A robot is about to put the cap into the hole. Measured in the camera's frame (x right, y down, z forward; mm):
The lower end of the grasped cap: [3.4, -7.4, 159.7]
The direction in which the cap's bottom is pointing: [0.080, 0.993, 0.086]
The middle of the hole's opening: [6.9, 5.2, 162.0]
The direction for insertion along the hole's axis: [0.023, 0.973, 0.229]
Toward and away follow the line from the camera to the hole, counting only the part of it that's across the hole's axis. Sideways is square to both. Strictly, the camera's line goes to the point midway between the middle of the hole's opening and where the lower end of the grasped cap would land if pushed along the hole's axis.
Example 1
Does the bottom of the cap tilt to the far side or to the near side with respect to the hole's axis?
Near side
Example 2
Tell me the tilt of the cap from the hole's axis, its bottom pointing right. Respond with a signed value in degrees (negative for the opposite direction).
+3.5
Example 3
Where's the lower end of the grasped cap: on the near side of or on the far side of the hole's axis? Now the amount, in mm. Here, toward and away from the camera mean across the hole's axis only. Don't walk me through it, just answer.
Far side, 0.6 mm
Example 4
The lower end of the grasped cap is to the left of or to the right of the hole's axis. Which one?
Left
